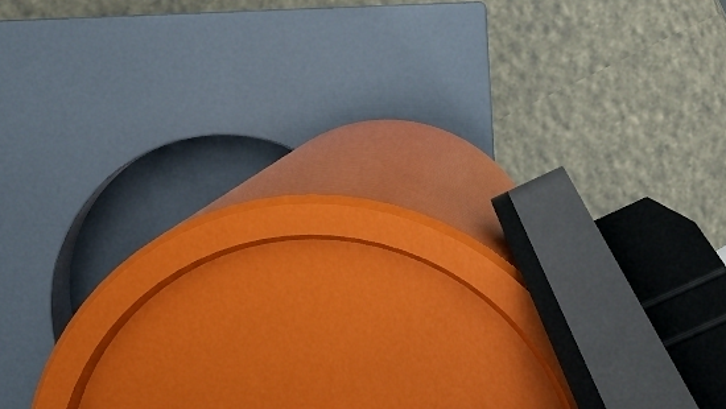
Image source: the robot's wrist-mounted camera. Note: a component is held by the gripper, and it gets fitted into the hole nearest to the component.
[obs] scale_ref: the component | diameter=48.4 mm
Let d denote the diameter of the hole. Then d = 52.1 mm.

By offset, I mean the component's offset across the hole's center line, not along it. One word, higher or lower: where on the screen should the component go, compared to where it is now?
lower
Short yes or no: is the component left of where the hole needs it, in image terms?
No
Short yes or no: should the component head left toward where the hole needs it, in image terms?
Yes
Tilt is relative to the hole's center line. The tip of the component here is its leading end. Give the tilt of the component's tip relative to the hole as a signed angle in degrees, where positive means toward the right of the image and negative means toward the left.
+14°
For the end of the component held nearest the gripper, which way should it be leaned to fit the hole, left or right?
right
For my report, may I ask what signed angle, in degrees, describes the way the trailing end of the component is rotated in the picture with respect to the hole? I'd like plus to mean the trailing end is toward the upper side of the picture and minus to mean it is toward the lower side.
-4°
